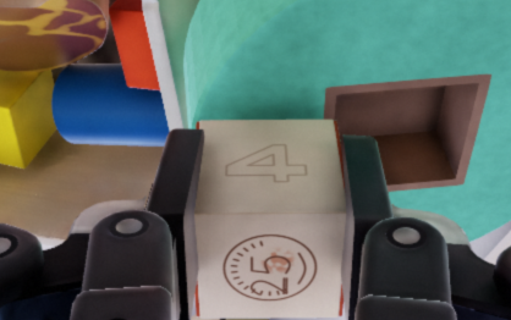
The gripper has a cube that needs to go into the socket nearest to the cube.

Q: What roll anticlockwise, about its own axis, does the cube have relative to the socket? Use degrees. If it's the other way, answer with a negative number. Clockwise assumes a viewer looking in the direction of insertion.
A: 0
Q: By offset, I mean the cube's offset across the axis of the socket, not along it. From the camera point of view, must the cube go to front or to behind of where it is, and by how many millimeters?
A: To behind, 10 mm
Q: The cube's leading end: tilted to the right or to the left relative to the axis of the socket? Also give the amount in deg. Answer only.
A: Right, 5°
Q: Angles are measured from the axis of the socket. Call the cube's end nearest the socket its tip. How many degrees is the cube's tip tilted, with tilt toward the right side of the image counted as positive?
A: 5°
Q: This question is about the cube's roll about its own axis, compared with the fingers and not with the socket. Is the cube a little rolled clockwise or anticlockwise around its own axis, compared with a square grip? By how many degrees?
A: Anticlockwise, 1°
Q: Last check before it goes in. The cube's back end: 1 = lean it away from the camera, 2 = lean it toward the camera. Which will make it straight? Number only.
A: 1
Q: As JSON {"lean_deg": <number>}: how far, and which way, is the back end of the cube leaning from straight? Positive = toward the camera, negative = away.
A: {"lean_deg": 9}
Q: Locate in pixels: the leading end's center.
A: (266, 172)
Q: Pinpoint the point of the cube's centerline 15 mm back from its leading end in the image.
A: (266, 217)
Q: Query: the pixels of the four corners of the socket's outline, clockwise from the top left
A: (335, 94), (479, 82), (456, 179), (328, 190)
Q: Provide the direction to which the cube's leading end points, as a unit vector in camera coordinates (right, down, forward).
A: [0.00, -0.60, 0.80]
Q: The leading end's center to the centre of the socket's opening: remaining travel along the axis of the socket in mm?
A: 9 mm
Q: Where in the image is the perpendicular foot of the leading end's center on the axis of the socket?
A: (409, 167)
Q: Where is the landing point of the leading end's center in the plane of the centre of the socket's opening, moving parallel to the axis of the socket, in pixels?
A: (261, 143)
